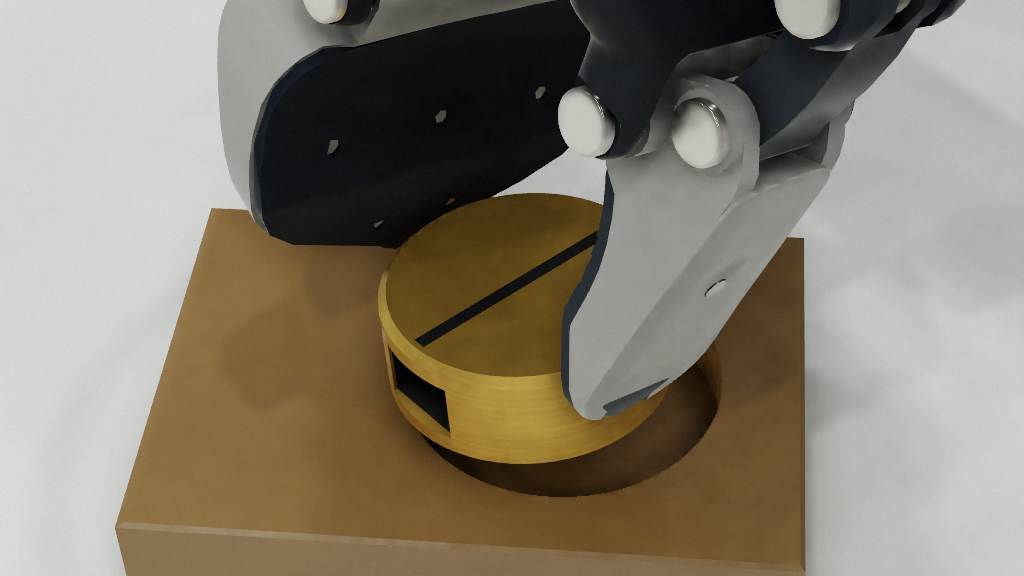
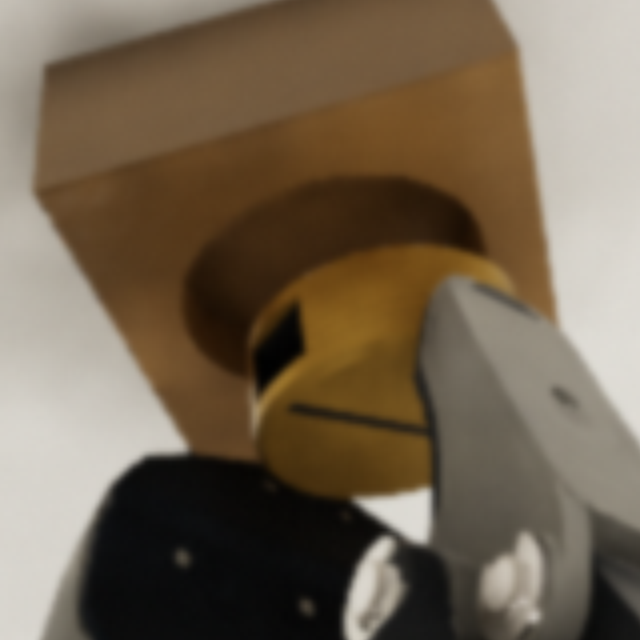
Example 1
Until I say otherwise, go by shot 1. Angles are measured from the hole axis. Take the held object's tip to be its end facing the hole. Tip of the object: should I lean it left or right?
Left.
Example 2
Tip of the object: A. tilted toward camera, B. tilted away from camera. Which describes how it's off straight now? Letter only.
A
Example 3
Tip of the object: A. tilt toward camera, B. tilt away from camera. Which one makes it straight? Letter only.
B
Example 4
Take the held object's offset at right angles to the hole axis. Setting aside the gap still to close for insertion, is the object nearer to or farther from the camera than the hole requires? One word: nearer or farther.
nearer
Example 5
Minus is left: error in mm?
-4 mm
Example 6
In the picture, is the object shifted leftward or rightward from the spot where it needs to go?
It's shifted leftward.
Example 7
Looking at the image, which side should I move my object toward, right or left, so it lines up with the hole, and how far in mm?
Right, 4 mm
